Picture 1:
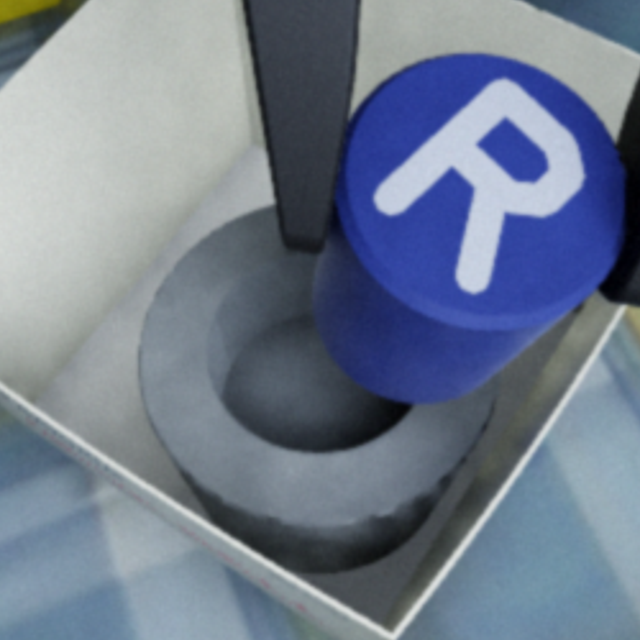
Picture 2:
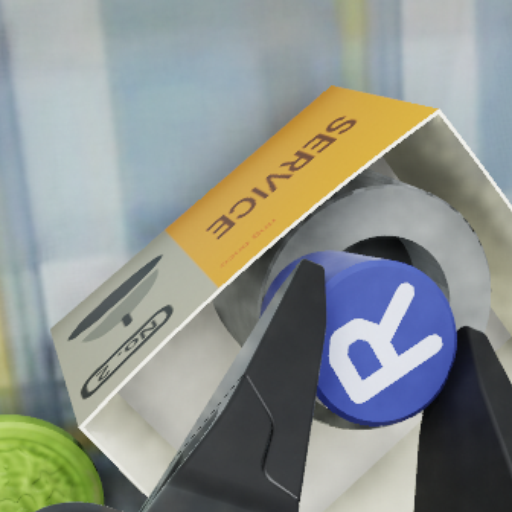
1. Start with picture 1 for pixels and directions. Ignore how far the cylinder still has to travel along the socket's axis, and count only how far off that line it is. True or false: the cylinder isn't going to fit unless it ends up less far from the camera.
True
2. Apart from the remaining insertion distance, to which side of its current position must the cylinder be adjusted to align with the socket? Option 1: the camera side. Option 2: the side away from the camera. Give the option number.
1
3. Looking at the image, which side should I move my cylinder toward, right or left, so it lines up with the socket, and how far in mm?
Left, 12.7 mm
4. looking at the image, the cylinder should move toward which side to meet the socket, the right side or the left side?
the left side
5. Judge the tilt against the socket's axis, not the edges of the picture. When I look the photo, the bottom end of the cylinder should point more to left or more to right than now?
right
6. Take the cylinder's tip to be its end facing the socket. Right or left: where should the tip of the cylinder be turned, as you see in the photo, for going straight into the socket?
right
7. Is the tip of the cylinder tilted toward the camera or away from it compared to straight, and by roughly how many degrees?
Away from the camera, 8°
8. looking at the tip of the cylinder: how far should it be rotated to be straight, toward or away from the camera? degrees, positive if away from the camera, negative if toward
-8°
